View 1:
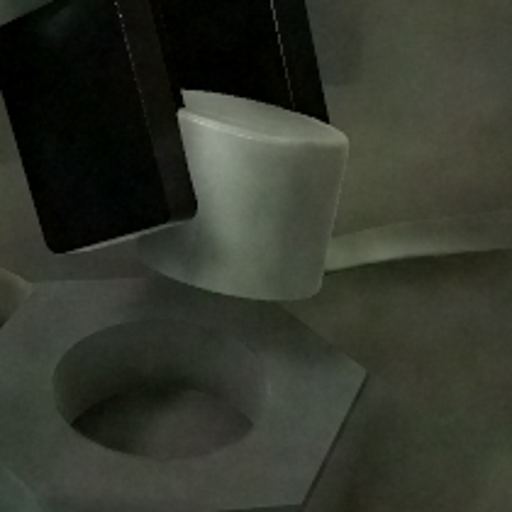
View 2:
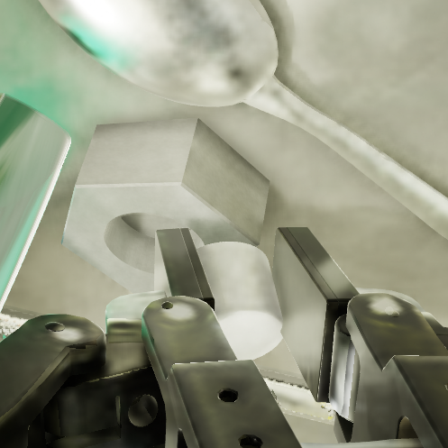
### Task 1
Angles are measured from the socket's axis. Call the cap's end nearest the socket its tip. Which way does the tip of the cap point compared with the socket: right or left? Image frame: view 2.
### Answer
Left

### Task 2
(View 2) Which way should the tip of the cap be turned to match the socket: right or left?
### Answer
Right

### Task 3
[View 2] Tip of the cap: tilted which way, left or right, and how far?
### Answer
19° to the left

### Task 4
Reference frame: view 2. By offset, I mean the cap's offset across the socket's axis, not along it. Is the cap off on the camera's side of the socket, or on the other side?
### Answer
the camera's side

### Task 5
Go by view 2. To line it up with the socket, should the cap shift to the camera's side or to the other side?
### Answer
the other side

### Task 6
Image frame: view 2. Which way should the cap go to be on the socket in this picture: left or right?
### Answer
left

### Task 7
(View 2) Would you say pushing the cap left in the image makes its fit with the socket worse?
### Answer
No

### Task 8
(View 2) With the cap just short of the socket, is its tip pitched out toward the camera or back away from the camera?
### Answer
Back away from the camera

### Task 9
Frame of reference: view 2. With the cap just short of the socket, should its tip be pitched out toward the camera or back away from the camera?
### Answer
Out toward the camera

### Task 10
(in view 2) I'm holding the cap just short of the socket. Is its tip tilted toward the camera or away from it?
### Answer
Away from the camera.
